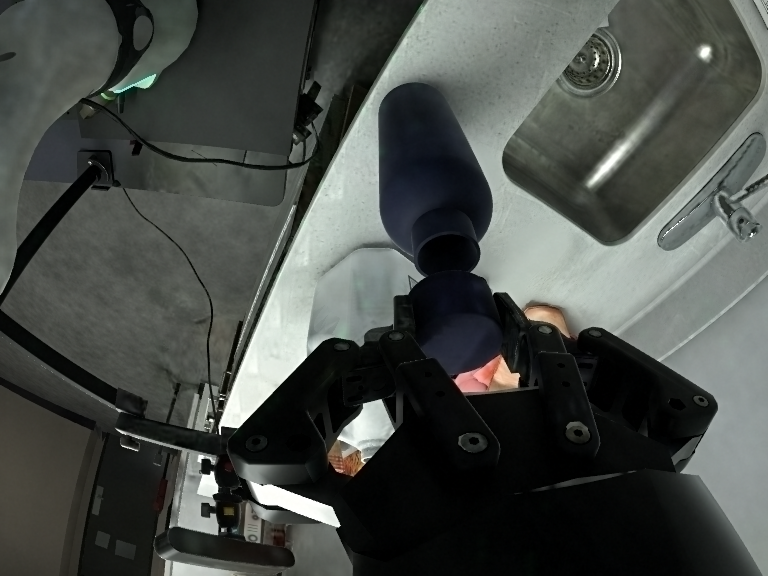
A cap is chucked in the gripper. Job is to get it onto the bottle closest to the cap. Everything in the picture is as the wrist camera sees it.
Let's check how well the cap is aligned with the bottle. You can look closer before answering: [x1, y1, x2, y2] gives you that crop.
[320, 160, 530, 370]
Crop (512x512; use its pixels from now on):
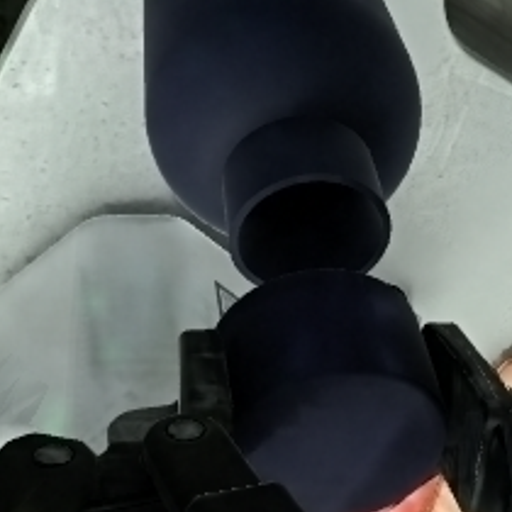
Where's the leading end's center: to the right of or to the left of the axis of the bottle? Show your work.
Leading end at (314, 350), bottle at (310, 238)
Gap along the axis ≈ 31.3 mm
Pushed straight on, it lands at (294, 242)
Its miss has a component of 16.1 px to the left
Scale that way ≈ 4.52 px/mm
Offset = 16.1 / 4.52 = 3.6 mm
=> Left
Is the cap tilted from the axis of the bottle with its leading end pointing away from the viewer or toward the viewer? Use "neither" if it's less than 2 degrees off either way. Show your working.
If it were straight, the cap would be seen about 50° from end-on
It's seen about 45° from end-on
Its back end leans 50 - 45 = 5° toward the viewer, so its leading end points away from the viewer
=> Away
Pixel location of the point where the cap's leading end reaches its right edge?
(419, 329)
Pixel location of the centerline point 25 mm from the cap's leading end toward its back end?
(332, 447)
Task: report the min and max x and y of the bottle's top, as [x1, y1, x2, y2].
[228, 173, 390, 296]
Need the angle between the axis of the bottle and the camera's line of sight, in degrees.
44 degrees
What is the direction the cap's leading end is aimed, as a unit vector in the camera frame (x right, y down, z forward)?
[-0.01, -0.66, 0.75]
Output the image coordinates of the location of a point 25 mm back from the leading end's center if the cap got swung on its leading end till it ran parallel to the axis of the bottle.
(331, 455)
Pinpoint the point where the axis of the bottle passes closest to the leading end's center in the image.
(331, 346)
